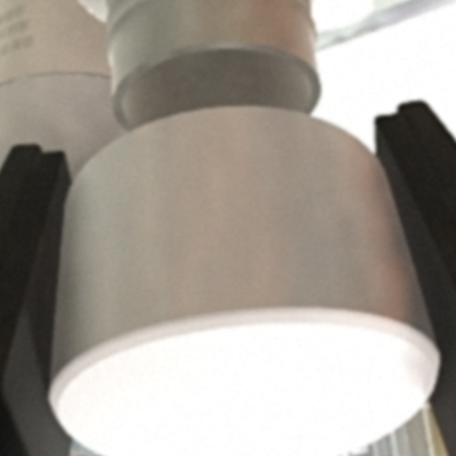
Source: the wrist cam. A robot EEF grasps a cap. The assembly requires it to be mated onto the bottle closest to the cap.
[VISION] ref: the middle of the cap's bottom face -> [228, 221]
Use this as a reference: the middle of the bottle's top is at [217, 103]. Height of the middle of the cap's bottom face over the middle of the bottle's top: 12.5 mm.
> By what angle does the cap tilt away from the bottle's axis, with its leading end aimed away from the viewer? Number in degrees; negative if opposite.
+16
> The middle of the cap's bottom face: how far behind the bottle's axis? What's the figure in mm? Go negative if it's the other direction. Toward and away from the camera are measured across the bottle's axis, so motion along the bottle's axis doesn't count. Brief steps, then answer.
Leading end at [228, 221], bottle at [217, 103]
Gap along the axis ≈ 12.5 mm
Pushed straight on, it lands at [220, 135]
Its miss has a component of 31.6 px away from the viewer
Scale that way ≈ 3.91 px/mm
Offset = 31.6 / 3.91 = 8.1 mm
So: +8.1
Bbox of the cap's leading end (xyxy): [64, 103, 389, 306]
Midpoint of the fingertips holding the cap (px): [227, 205]
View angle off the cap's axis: 52 degrees
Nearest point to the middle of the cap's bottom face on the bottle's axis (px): [226, 194]
